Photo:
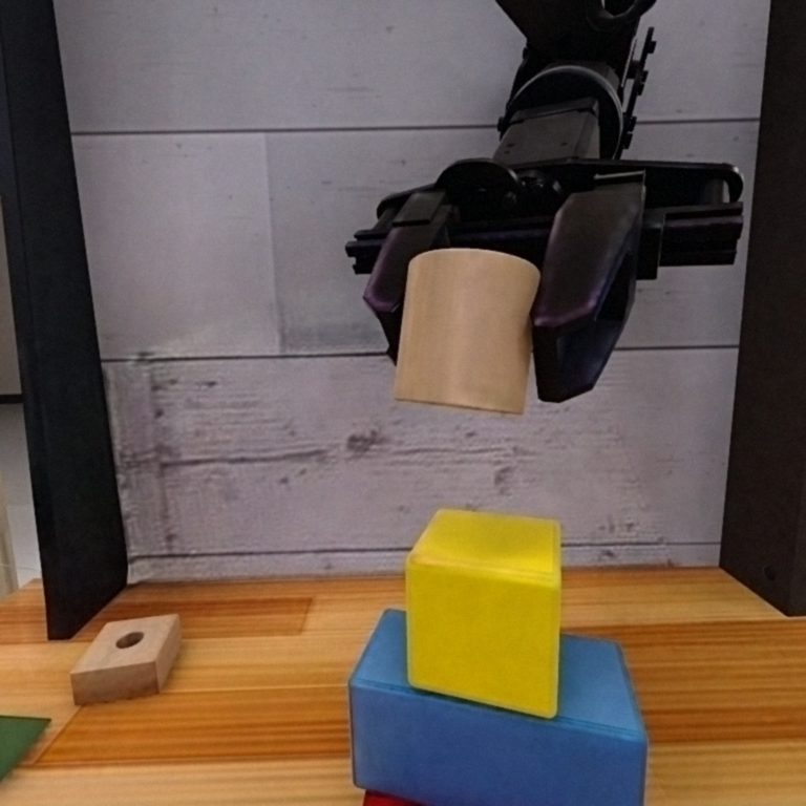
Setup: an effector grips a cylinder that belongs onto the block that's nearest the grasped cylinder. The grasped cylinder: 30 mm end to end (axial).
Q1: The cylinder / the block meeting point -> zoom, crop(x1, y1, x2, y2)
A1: crop(250, 150, 690, 590)
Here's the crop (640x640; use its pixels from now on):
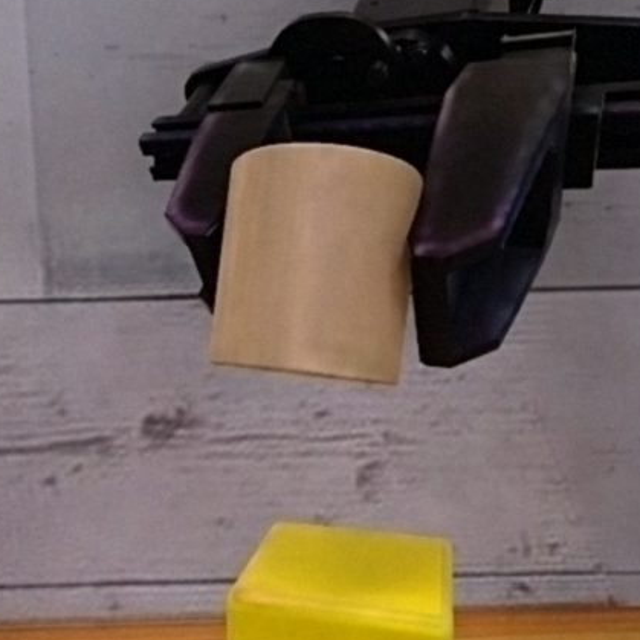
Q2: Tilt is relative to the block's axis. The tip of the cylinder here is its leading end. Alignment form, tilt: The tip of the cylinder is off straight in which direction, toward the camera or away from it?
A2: The tip is off straight by 11° toward the camera.
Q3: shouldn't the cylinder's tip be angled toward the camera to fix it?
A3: no
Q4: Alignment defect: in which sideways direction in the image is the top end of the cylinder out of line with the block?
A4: Right
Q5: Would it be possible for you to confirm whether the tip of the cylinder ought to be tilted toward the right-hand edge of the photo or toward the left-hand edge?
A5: It ought to be tilted toward the right-hand edge.
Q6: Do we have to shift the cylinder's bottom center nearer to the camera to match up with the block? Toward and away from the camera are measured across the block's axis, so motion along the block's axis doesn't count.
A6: yes
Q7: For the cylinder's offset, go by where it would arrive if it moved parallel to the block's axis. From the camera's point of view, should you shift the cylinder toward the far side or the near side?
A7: The near side
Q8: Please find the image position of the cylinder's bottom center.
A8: [301, 374]
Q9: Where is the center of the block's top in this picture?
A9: [347, 561]
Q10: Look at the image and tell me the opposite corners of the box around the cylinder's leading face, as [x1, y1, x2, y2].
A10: [208, 363, 398, 386]
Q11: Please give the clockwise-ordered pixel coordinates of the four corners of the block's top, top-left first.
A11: [273, 517], [452, 535], [453, 625], [223, 593]
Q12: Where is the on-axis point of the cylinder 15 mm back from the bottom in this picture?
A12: [313, 274]
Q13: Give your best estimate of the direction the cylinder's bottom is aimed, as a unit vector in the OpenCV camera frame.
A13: [-0.12, 0.99, -0.01]
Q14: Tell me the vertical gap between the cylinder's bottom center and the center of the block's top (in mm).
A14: 28.4
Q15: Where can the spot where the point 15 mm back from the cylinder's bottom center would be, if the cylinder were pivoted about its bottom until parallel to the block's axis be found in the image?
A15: [301, 273]
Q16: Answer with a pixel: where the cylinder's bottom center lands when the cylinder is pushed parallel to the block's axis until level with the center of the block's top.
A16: [302, 554]
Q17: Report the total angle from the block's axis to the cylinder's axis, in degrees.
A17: 13
